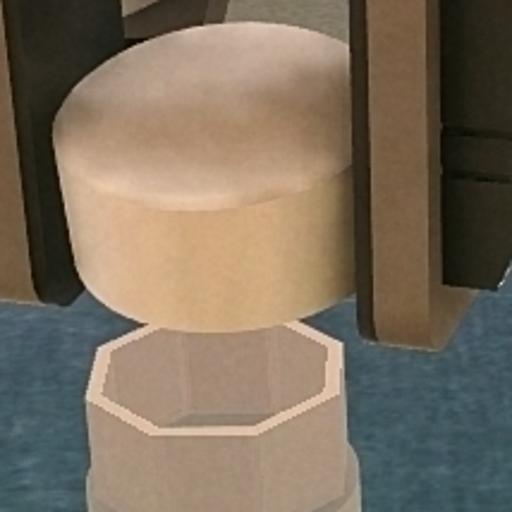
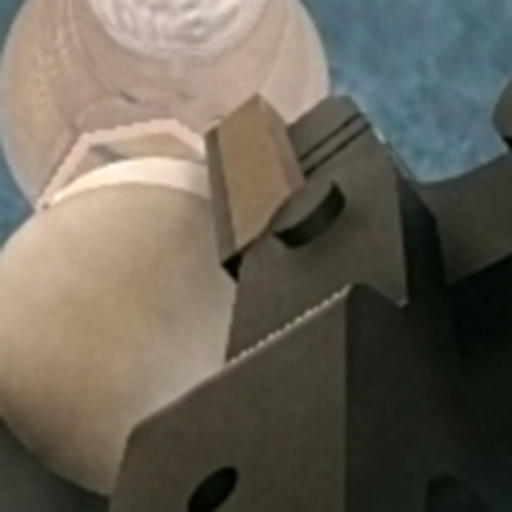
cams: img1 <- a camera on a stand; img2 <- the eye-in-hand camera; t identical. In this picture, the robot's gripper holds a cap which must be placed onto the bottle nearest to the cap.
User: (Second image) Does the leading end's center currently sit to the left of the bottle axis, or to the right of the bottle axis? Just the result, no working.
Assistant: Right
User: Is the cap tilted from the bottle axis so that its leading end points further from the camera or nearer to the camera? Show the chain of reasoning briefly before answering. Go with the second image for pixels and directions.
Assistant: Leading end at (158, 307)
10 mm back along its center line: (143, 338)
If it were straight, that would be at (154, 350)
The difference has a component of 10.6 px nearer to the camera
At about 9.73 px/mm, that's 10.6 / 9.73 = 1.1 mm
Its back end leans asin(1.1 / 10) = 6° that way, so its leading end points further from the camera
Answer: Further
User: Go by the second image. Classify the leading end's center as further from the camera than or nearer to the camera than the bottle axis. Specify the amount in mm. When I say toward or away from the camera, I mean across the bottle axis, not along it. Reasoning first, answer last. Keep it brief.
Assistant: The second image: leading end at (158, 307), bottle at (148, 226)
The first image: leading end at (237, 232), bottle at (215, 370)
Let g be the gap along the axis, d the offset away from the second image's camera, and s the offset to the right in the second image
s ≈ 1.9 mm
In the second image it looks 7.9 mm out along the axis: 0.34 g + 0.94 d - 0.02 s = 7.9
In the first image it looks 12.5 mm out along the axis: 0.87 g + 0.18 d + 0.45 s = 12.5
Solving: g = 12.6 mm, d = 3.9 mm
Answer: 3.9 mm further
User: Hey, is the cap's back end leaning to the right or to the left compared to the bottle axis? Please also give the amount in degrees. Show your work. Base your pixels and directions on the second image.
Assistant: Leading end at (158, 307)
10 mm back along its center line: (143, 338)
If it were straight, that would be at (154, 350)
The difference has a component of 12.4 px to the left
At about 10.81 px/mm, that's 12.4 / 10.81 = 1.1 mm
Its back end leans asin(1.1 / 10) = 6° that way, so its leading end points to the right
Answer: 6° left
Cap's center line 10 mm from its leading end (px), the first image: (225, 141)
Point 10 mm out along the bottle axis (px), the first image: (208, 275)
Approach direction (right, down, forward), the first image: [0.06, 0.89, 0.45]
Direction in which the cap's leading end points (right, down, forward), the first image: [0.11, 0.81, 0.58]
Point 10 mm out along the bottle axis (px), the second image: (144, 260)
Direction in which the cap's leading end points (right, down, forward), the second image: [0.11, -0.31, 0.94]
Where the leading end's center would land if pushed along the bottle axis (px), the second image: (161, 261)
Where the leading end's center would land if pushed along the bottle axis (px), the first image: (245, 351)
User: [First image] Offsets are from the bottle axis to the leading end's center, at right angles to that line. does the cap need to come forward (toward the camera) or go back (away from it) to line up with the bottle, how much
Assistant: forward, 3.2 mm
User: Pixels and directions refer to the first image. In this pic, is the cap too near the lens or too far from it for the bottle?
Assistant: Too far
